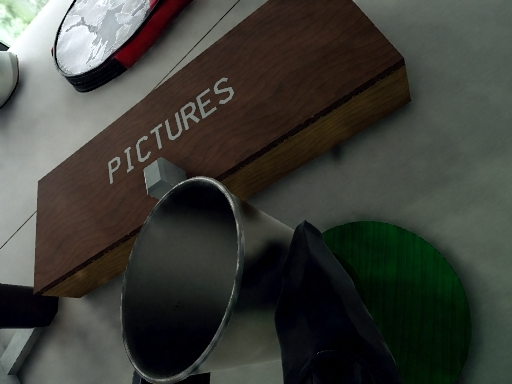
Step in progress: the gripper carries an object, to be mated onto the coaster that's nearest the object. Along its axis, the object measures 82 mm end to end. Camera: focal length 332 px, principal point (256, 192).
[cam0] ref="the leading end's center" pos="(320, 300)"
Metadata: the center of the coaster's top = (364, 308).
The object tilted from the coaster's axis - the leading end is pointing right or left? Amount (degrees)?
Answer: 15° right
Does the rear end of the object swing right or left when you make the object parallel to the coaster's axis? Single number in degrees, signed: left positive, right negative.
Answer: -15
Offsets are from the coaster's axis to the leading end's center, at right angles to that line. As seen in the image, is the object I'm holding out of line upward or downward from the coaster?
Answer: upward
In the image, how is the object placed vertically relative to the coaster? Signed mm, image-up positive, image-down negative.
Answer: +3 mm
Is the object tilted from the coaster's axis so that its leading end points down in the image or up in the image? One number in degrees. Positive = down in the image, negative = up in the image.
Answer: 3
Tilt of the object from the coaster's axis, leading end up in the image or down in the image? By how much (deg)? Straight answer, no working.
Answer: 3° down
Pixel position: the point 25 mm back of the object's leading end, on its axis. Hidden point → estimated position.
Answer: (287, 293)
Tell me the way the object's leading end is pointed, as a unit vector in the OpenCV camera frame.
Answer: [0.68, 0.33, 0.65]
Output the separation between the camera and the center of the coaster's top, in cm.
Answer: 17.5 cm
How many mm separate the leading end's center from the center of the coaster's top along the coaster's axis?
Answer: Hard to tell from nearly end-on: about 0 to 19 mm. A look from the side would help.
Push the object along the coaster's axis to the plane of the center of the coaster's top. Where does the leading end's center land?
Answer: (329, 301)
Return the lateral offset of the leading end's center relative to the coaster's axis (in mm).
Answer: 17
